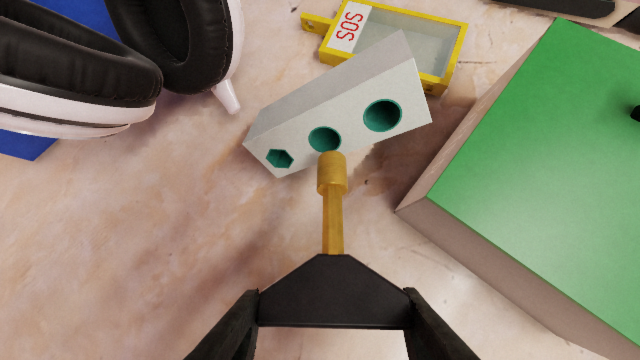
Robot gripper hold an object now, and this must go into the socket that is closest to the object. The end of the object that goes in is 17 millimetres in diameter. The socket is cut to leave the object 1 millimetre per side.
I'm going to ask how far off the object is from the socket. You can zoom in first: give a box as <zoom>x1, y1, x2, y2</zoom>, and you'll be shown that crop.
<zoom>250, 110, 410, 270</zoom>
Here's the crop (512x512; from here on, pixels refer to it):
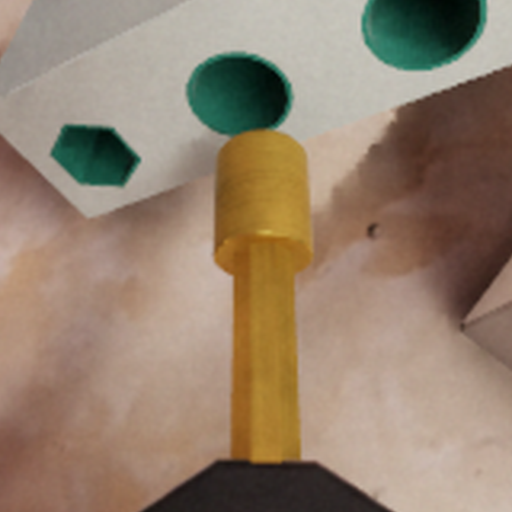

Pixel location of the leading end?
[261, 153]

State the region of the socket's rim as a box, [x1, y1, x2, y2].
[191, 57, 287, 133]

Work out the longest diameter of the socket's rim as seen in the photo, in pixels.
96

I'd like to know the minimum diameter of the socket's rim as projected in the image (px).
76

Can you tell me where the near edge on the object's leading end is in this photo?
[267, 125]

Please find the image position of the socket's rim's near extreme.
[244, 57]

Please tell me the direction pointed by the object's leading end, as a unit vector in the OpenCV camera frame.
[0.02, -0.86, 0.51]

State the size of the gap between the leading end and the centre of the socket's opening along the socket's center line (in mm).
14.3

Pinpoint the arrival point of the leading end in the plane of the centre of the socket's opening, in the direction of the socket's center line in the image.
[267, 104]

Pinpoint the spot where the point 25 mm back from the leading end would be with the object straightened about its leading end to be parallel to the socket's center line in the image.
[249, 258]

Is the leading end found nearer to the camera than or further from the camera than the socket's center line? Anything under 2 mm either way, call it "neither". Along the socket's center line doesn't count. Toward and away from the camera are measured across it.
neither

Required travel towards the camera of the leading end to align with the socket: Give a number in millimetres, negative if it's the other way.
+0.8

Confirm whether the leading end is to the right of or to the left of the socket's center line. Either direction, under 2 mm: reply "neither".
Right

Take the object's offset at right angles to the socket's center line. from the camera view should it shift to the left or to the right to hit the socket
to the left

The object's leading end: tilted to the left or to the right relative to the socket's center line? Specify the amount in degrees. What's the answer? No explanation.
6 degrees left

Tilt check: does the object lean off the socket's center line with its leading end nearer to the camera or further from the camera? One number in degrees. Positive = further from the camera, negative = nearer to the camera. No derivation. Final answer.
-10

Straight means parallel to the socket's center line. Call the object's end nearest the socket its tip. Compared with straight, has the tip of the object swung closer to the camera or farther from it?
closer

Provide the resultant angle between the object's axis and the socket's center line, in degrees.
12
